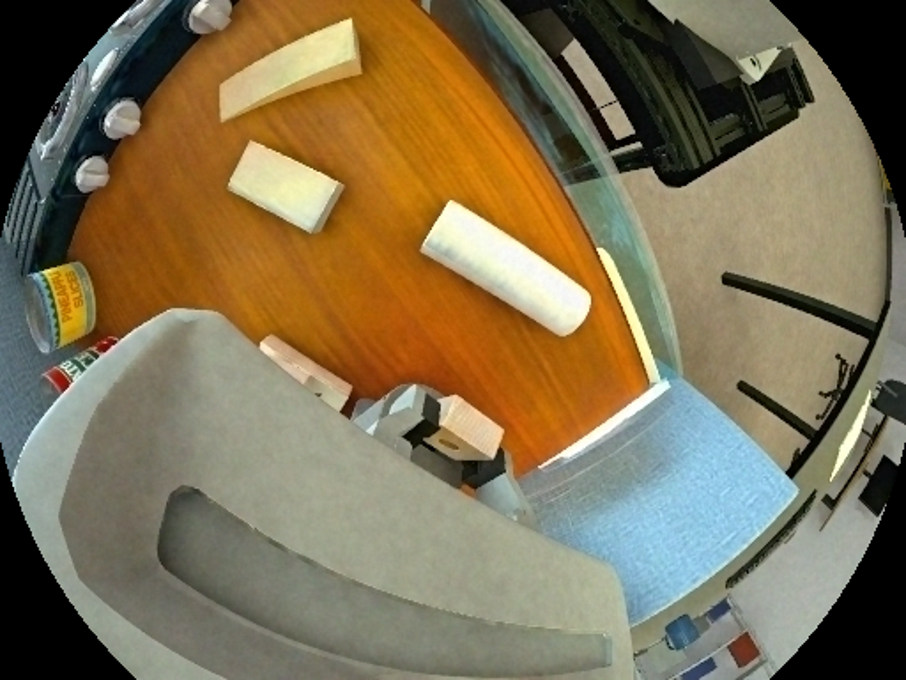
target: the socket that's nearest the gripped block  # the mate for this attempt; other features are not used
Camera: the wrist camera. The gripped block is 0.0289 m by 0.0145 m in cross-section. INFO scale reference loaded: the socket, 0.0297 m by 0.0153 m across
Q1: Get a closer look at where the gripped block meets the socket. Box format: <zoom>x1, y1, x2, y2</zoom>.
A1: <zoom>350, 360, 530, 540</zoom>
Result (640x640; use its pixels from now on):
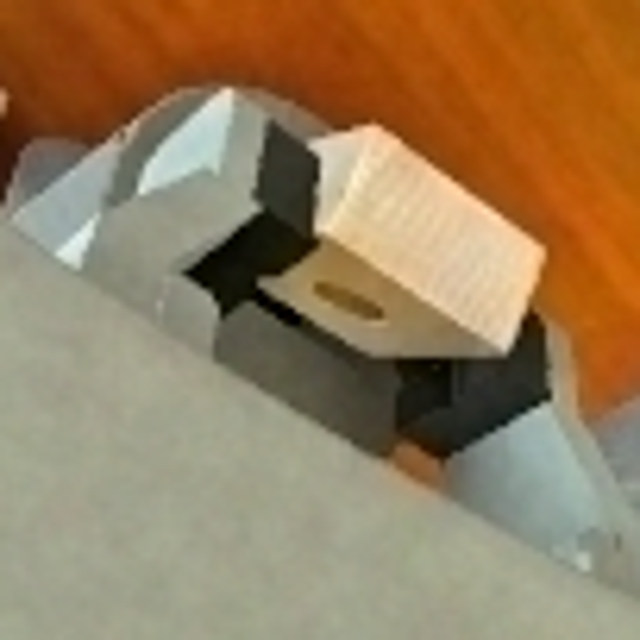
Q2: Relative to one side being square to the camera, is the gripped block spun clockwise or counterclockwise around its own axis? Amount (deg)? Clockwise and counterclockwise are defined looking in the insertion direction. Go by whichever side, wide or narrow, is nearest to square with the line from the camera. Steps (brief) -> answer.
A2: Across its leading end, its midline runs from (286, 305) to (331, 213)
Square to the camera, that would run from (315, 312) to (303, 205)
So it's rolled about 36° clockwise
Final answer: 36° clockwise
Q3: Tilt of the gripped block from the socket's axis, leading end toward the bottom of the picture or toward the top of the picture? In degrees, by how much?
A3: 12° up
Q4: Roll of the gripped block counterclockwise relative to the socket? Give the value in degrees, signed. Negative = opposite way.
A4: 1
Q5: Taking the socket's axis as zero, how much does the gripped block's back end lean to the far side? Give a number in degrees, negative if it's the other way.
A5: -17
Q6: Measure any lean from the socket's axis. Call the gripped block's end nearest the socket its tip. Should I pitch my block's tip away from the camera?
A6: No.
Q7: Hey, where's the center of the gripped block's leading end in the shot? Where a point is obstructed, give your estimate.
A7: (309, 259)
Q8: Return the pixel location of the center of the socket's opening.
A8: (288, 273)
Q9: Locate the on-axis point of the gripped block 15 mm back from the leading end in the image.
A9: (372, 252)
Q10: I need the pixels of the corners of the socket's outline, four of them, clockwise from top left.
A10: (220, 174), (375, 284), (356, 369), (189, 259)
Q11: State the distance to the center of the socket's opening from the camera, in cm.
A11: 15.9 cm
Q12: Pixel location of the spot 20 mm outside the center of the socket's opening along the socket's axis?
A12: (386, 219)
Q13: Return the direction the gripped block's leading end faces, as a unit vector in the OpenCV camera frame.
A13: [-0.56, 0.29, 0.78]
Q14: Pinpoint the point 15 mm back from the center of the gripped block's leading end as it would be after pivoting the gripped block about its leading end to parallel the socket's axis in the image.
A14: (386, 216)
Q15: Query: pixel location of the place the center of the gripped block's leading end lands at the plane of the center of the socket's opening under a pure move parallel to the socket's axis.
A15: (277, 276)
